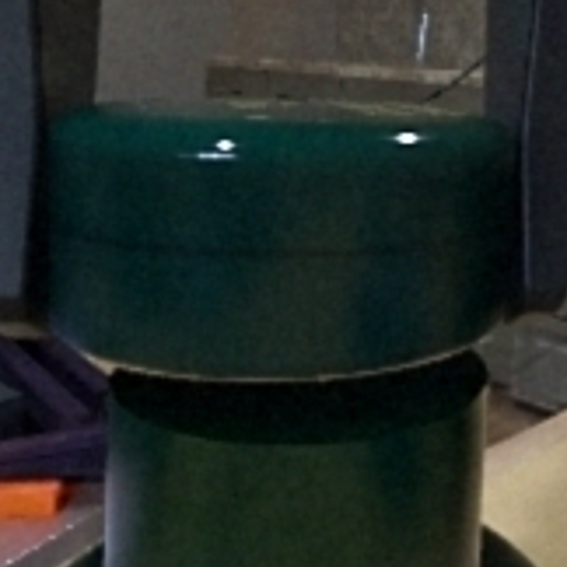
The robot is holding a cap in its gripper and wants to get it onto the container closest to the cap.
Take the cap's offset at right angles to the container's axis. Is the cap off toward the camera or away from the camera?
away from the camera

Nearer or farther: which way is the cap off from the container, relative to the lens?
Farther

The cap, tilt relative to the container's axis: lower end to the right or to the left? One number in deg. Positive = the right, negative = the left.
1

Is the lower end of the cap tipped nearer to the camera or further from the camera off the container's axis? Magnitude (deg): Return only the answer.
1° nearer
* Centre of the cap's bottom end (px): (289, 307)
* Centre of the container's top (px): (306, 365)
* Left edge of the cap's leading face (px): (56, 310)
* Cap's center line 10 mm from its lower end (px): (292, 198)
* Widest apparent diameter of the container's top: 379 px
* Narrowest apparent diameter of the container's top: 133 px
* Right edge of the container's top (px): (487, 362)
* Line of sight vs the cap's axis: 75°
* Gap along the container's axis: 3 mm
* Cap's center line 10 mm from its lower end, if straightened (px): (293, 198)
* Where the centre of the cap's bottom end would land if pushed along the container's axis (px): (288, 342)
